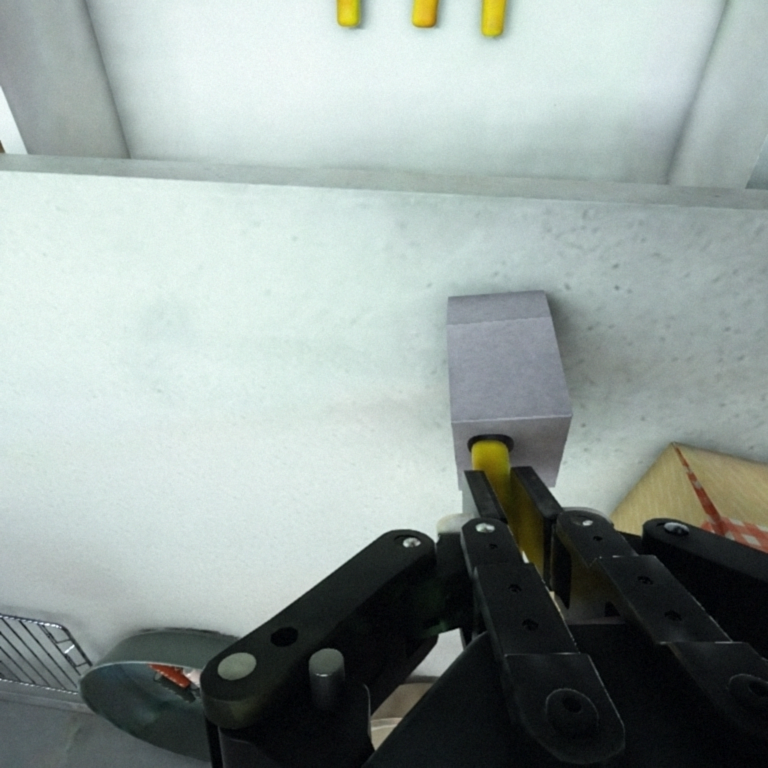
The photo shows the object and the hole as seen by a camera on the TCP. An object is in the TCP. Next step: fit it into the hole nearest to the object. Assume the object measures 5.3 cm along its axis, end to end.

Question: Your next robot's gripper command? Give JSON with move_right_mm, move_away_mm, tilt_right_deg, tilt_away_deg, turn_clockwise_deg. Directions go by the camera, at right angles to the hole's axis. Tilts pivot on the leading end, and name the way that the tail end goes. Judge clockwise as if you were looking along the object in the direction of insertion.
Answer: {"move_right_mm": 0.4, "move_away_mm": 2.1, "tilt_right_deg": 0, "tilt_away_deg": -8, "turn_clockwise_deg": 0}
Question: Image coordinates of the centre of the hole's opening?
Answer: (490,445)
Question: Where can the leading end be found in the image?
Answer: (489,443)
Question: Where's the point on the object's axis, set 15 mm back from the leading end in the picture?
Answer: (493,484)
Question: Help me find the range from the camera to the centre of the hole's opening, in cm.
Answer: 18.5 cm
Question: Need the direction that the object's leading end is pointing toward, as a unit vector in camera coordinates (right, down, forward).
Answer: [0.01, -0.88, 0.48]
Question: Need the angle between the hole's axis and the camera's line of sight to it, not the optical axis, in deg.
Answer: 61 deg
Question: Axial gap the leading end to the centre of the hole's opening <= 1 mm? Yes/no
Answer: yes
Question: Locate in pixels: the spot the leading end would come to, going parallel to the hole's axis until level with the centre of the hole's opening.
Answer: (488,442)
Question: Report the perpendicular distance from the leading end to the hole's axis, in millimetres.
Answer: 2.1 mm
